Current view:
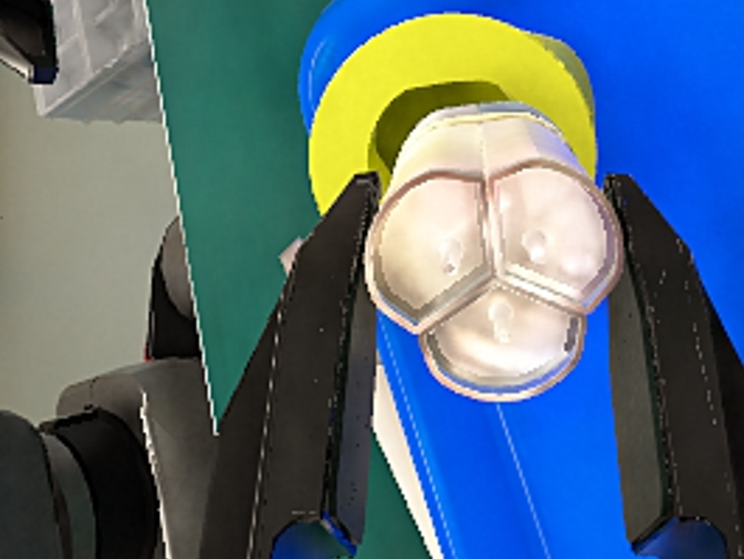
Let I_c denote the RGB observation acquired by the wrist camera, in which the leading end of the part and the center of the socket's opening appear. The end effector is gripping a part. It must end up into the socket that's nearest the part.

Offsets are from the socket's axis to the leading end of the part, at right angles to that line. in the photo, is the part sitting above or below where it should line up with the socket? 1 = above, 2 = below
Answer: 2
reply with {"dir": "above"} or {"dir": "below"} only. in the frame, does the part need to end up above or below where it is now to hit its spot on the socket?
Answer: {"dir": "above"}
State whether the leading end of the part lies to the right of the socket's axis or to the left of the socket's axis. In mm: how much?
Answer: 6 mm right
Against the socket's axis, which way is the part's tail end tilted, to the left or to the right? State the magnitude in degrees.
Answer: 4° left
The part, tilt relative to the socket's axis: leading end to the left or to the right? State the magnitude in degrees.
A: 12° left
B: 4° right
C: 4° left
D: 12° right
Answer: B
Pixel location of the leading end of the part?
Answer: (486, 188)
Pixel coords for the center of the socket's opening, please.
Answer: (455, 162)
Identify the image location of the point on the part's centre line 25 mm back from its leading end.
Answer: (489, 214)
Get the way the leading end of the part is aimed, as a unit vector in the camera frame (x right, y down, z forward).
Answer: [-0.03, -0.23, 0.97]
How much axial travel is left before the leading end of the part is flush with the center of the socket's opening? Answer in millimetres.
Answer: Can't tell exactly from nearly end-on: about 10 to 30 mm. A side view would help.
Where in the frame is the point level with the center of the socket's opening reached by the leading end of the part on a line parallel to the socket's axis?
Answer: (479, 173)
